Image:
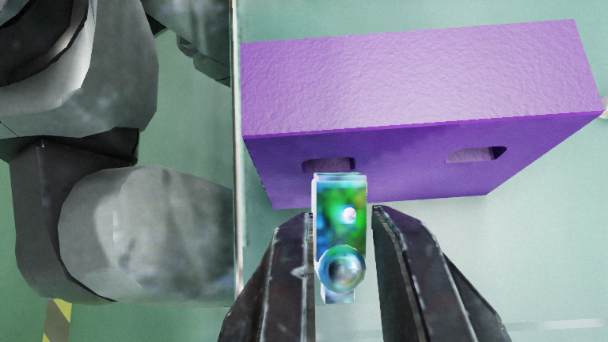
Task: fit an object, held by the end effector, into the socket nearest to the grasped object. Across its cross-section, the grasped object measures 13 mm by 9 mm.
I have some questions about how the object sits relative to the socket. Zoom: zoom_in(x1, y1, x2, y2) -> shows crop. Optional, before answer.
zoom_in(170, 80, 410, 320)
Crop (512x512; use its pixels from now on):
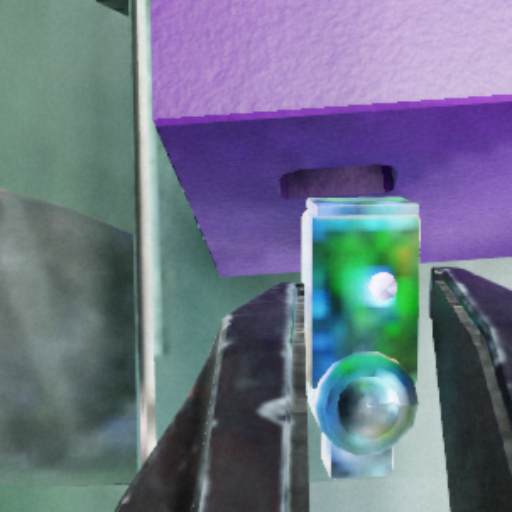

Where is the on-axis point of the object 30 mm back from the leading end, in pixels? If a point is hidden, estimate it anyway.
(359, 451)

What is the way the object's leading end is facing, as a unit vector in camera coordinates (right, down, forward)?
[0.00, -1.00, -0.10]

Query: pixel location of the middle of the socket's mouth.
(337, 181)

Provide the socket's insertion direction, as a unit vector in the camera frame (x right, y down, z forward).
[-0.06, -0.94, 0.33]

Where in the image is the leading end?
(361, 200)

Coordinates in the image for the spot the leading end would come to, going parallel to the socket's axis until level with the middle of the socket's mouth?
(358, 168)

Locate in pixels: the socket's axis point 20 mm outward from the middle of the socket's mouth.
(352, 345)

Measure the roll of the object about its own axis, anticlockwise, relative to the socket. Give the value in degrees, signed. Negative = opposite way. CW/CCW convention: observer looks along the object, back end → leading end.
-8.2

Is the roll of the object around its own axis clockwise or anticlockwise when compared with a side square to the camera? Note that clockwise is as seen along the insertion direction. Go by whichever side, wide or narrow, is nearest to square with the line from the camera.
Clockwise

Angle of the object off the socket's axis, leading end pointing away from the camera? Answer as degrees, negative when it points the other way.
-24.3

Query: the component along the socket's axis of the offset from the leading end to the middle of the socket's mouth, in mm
4.0 mm

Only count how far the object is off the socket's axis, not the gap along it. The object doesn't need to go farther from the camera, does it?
Yes, it does.

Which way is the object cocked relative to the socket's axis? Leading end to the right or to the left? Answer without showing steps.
Right

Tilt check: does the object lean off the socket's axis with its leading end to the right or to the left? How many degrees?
Right, 5.5 degrees

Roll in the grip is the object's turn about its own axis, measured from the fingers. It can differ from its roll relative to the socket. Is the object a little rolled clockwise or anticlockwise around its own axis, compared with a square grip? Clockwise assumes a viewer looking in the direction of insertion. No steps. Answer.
Clockwise

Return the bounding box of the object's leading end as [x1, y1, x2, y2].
[303, 196, 423, 205]
